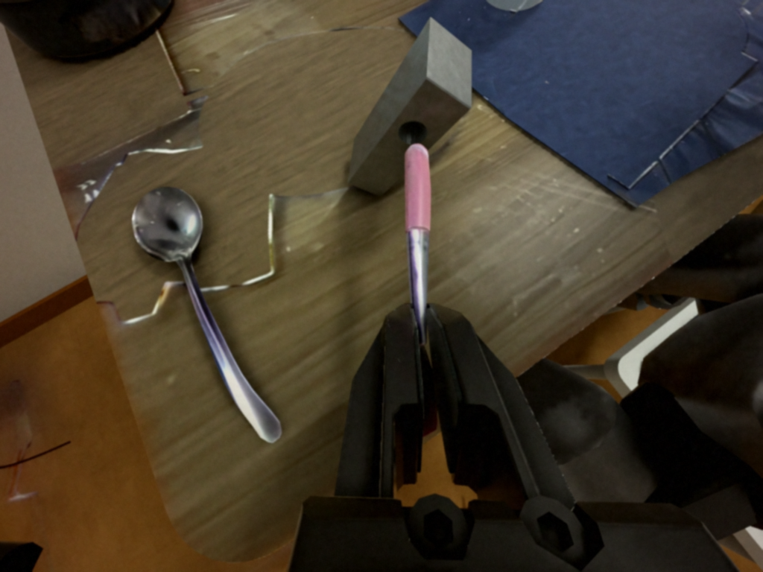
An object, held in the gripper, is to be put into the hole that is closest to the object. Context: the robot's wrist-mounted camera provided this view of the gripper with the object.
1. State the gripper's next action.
Tilt the object's rear end 4 degrees left, pivoting on its leading end. Move the object 2.2 mm left and 4.2 mm away from the camera. Then guide it straight in.
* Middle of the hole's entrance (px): [412, 133]
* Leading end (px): [416, 148]
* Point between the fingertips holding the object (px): [419, 308]
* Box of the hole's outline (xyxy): [398, 120, 427, 144]
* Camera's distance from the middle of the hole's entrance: 15.6 cm
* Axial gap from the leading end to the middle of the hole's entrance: 12.7 mm
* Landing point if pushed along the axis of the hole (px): [417, 126]
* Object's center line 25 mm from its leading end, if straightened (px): [413, 194]
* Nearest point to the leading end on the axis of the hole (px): [411, 154]
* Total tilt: 4 degrees
